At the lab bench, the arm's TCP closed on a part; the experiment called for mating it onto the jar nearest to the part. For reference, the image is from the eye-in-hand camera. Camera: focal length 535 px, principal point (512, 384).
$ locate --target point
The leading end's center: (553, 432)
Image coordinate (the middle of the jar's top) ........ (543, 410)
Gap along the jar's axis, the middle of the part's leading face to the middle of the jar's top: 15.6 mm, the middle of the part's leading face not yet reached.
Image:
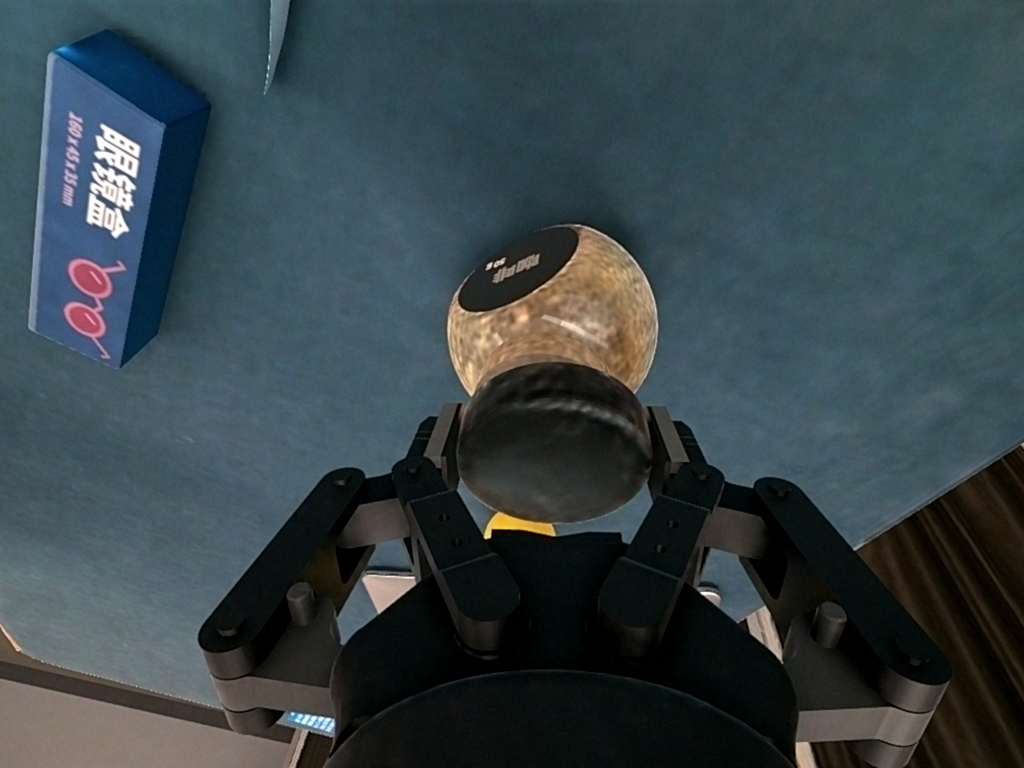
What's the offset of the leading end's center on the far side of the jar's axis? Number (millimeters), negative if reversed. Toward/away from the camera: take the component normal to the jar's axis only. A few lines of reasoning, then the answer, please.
Leading end at (553, 432), jar at (543, 410)
Gap along the axis ≈ 15.6 mm
Pushed straight on, it lands at (555, 403)
Its miss has a component of 8.6 px to the near side
Scale that way ≈ 1.96 px/mm
Offset = 8.6 / 1.96 = 4.4 mm
So: -4.4

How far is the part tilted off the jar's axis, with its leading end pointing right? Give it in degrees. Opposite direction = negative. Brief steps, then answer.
Leading end at (553, 432)
10 mm back along its center line: (553, 454)
If it were straight, that would be at (551, 453)
The difference has a component of 1.7 px right
At about 2.98 px/mm, that's 1.7 / 2.98 = 0.6 mm
Its rear end leans asin(0.6 / 10) = 3° that way, so its leading end points left
So: -3

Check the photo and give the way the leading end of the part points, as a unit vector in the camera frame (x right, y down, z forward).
[0.05, -0.66, 0.75]

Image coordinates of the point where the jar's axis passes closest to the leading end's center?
(540, 440)
